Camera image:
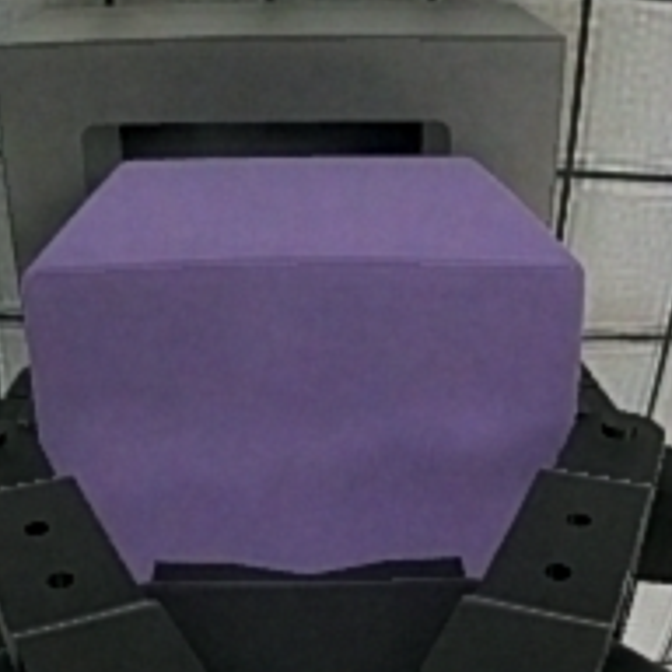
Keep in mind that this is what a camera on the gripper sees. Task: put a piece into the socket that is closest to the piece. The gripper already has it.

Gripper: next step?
Tilt the piece's tail end 7° farther from the camera, pivoting on its leading end. Shift the piece 7 mm left and 6 mm closer to the camera. Then guide it straight in.
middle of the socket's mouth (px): (268, 289)
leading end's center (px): (302, 325)
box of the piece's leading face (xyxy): [117, 153, 481, 473]
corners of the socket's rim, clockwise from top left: (79, 124), (453, 119), (433, 428), (112, 429)
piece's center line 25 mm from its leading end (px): (303, 377)
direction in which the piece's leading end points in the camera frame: [0.02, -0.24, 0.97]
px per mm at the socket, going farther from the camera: 4.4
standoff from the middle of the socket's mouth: 5 mm
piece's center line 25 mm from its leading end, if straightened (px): (303, 393)
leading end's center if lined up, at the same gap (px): (268, 300)
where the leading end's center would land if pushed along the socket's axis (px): (301, 313)
